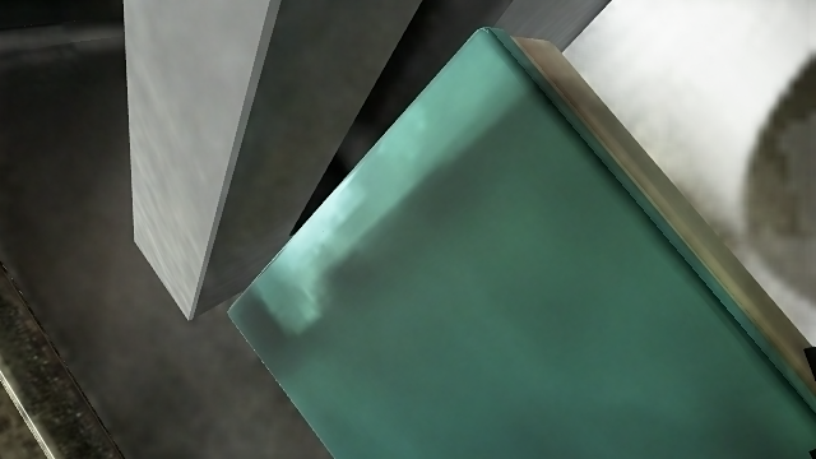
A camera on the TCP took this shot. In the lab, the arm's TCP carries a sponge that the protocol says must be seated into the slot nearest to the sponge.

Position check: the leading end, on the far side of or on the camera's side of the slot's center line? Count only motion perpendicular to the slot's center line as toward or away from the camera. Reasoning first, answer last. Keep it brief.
Leading end at (359, 190), slot at (383, 135)
Gap along the axis ≈ 10.0 mm
Pushed straight in, it lands at (325, 145)
Its miss has a component of 26.9 px towards the camera
Scale that way ≈ 1.73 px/mm
Offset = 26.9 / 1.73 = 15.5 mm
Final answer: Camera's side
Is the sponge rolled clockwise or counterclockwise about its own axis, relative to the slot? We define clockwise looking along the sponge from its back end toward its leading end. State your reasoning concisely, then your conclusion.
Across its leading end, its midline runs from (271, 285) to (515, 23)
Matched to the slot, that would run from (301, 267) to (482, 27)
So it's rolled about 14° clockwise
Final answer: Clockwise
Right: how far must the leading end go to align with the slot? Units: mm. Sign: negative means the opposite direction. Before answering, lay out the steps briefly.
Leading end at (359, 190), slot at (383, 135)
Gap along the axis ≈ 10.0 mm
Pushed straight in, it lands at (325, 145)
Its miss has a component of 51.5 px left
Scale that way ≈ 5.23 px/mm
Offset = 51.5 / 5.23 = 9.8 mm
Final answer: 9.8
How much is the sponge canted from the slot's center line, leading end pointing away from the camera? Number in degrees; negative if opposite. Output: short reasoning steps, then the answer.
Leading end at (359, 190)
50 mm back along its center line: (545, 427)
If it were straight, that would be at (544, 434)
The difference has a component of 4.5 px away from the camera
At about 2.74 px/mm, that's 4.5 / 2.74 = 1.6 mm
Its back end leans asin(1.6 / 50) = 2° that way, so its leading end points towards the camera
Final answer: -2
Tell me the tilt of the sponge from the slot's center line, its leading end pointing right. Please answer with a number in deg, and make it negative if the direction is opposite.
-1
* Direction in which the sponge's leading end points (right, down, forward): [-0.62, -0.78, 0.07]
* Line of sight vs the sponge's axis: 78 degrees
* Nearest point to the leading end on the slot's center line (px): (412, 172)
